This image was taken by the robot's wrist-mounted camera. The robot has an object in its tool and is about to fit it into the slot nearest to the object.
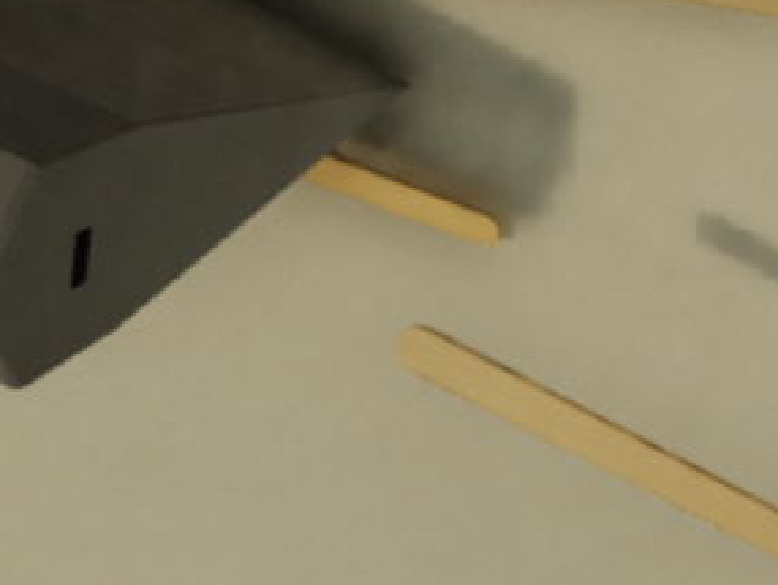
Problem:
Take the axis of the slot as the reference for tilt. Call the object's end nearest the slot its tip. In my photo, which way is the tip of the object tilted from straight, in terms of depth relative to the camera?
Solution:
Away from the camera
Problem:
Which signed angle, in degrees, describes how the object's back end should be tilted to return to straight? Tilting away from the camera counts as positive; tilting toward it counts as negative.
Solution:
+3°
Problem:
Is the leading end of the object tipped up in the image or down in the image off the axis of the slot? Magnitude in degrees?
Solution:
up, 5°
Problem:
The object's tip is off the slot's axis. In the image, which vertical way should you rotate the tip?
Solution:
Down
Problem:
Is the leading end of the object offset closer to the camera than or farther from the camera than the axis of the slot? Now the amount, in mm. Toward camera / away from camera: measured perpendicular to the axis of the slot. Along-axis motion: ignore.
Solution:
farther, 3.7 mm
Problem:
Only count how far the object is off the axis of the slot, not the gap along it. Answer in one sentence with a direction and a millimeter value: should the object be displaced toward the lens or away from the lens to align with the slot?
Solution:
It should be displaced 3.7 mm toward the lens.
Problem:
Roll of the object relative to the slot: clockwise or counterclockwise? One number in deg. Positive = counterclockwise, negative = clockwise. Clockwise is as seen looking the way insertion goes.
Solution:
-9
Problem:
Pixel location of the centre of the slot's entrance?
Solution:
[81, 258]
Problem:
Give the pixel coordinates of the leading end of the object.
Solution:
[398, 338]
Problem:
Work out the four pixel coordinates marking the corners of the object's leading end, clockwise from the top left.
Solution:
[403, 319], [409, 316], [393, 356], [387, 359]
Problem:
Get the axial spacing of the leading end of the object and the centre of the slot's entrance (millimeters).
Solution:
22.1 mm
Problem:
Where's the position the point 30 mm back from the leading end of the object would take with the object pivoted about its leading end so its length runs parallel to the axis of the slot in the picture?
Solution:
[704, 468]
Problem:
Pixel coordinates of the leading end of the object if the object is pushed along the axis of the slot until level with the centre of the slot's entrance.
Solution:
[124, 221]
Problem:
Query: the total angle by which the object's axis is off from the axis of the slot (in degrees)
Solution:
6°
